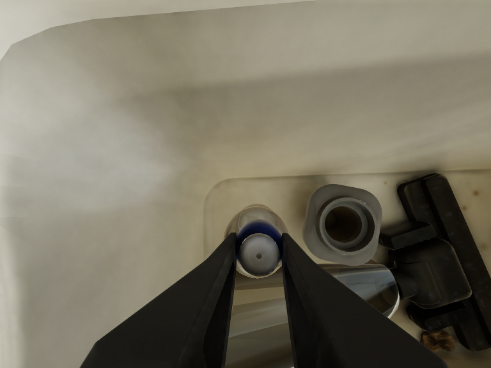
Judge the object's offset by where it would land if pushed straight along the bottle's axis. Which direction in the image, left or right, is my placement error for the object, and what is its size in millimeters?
Right, 1.9 mm
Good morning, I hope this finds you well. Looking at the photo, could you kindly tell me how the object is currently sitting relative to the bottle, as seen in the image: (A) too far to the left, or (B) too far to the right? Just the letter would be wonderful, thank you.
B
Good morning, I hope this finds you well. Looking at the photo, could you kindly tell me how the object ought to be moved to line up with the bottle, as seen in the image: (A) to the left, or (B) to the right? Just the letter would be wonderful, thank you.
A
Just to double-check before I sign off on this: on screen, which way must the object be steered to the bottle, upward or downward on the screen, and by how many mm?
Downward, 11.6 mm
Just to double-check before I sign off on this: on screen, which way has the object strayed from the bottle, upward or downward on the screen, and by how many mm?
Upward, 11.6 mm
